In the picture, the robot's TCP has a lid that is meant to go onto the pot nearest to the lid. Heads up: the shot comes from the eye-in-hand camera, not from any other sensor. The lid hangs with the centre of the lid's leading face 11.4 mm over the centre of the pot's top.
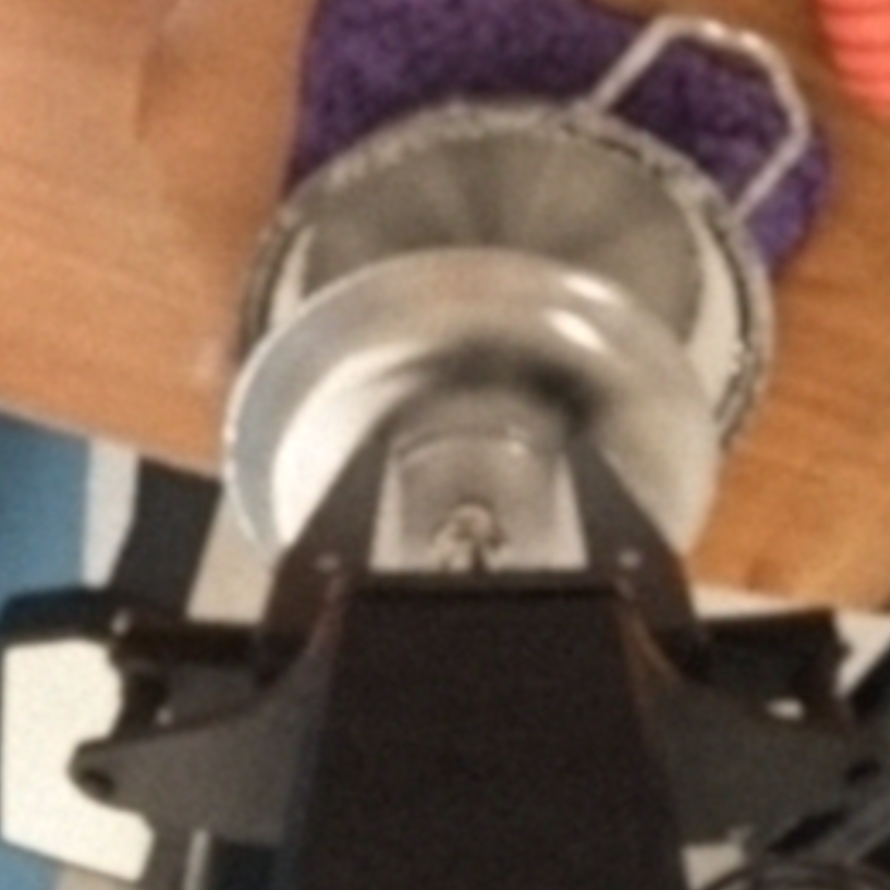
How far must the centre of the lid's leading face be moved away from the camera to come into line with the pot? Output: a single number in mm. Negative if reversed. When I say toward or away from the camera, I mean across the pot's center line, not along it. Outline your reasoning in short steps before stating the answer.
Leading end at (470, 482), pot at (504, 370)
Gap along the axis ≈ 11.4 mm
Pushed straight on, it lands at (470, 445)
Its miss has a component of 73.9 px away from the camera
Scale that way ≈ 4.08 px/mm
Offset = 73.9 / 4.08 = 18.1 mm
=> -18.1
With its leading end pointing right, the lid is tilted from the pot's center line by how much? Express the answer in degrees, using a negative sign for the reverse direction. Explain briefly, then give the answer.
Leading end at (470, 482)
10 mm back along its center line: (470, 514)
If it were straight, that would be at (470, 518)
The difference has a component of 0.1 px left
At about 5.49 px/mm, that's 0.1 / 5.49 = 0.0 mm
Its back end leans asin(0.0 / 10) = 0° that way
=> 0
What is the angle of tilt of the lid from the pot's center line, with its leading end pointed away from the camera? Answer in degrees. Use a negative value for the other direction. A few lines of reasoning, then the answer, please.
If it were straight, the lid would be seen about 42° from end-on
It's seen about 36° from end-on
Its back end leans 42 - 36 = 6° towards the camera, so its leading end points away from the camera
=> 6
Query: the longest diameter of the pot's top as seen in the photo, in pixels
528
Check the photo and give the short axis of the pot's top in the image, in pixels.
449
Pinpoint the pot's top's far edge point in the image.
(506, 560)
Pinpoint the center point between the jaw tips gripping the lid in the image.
(477, 495)
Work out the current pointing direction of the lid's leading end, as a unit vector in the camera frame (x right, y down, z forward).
[0.01, -0.40, 0.91]
